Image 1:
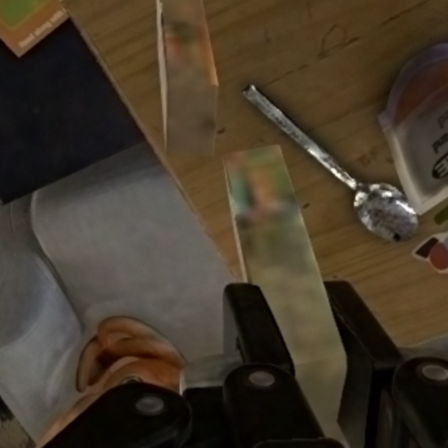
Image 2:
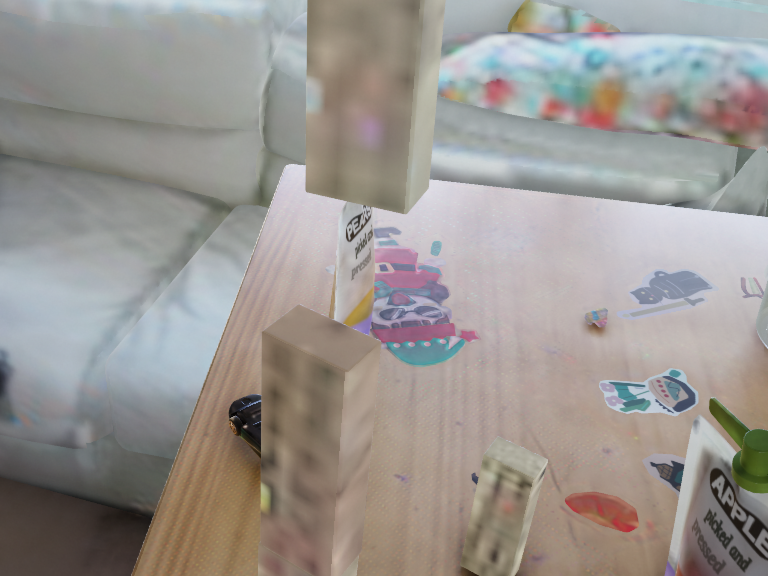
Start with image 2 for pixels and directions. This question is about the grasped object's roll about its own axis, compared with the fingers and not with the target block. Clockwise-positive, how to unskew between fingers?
+11°

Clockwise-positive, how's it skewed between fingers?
-11°

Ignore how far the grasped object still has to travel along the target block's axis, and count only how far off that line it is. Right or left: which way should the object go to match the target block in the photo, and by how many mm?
Left, 8.3 mm

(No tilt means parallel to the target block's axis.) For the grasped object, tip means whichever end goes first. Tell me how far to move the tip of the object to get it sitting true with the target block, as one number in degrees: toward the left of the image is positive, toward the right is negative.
2°

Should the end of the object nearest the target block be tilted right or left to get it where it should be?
left

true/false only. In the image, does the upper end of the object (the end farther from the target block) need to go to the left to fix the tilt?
false

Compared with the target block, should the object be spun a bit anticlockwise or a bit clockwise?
clockwise

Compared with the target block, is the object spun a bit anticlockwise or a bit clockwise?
anticlockwise

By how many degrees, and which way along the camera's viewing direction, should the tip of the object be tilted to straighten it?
2° away from the camera

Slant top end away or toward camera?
toward

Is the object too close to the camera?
No.

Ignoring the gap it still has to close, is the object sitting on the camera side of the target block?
No

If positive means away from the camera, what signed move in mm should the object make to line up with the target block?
-12.7 mm
